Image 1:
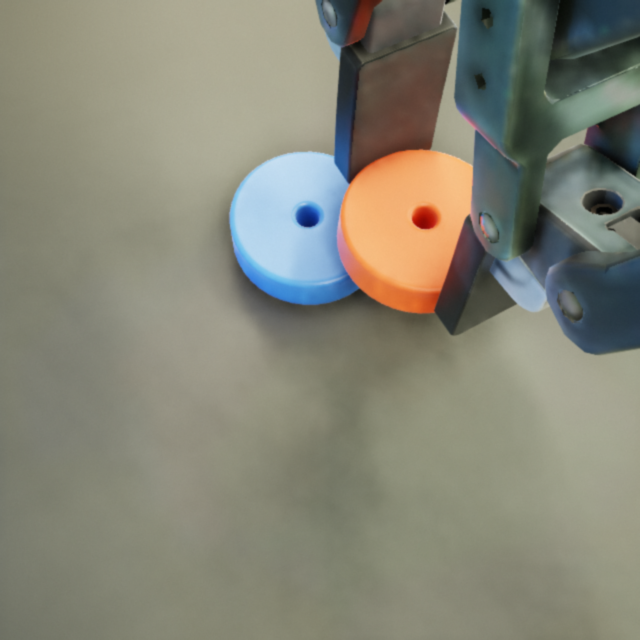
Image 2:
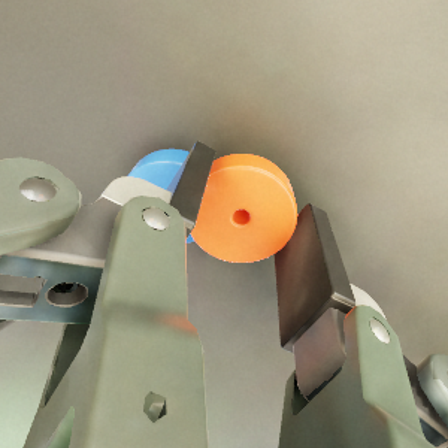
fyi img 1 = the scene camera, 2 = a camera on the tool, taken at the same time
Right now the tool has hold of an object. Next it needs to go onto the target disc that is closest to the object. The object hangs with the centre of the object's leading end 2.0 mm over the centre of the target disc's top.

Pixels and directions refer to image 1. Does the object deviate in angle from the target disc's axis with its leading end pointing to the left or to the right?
Left
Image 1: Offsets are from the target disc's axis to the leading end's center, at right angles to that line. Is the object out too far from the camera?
No
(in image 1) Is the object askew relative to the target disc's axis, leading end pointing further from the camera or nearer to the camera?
Nearer
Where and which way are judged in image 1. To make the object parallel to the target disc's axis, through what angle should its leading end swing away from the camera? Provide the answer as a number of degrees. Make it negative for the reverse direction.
2
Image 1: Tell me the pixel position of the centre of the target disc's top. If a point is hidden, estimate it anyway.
[307, 215]
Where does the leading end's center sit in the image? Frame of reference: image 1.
[416, 243]
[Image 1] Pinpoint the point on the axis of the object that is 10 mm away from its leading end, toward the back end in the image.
[424, 217]
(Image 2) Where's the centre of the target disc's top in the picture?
[171, 205]
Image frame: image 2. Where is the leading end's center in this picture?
[241, 200]
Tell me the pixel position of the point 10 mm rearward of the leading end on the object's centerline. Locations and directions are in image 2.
[241, 218]
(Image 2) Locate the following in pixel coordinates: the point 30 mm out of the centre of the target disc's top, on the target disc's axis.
[143, 273]
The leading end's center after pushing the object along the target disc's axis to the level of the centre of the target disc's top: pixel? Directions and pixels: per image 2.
[242, 197]
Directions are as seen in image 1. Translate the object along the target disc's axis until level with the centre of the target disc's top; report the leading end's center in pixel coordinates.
[415, 248]
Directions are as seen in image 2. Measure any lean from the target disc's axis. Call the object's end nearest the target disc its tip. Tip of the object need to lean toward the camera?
Yes
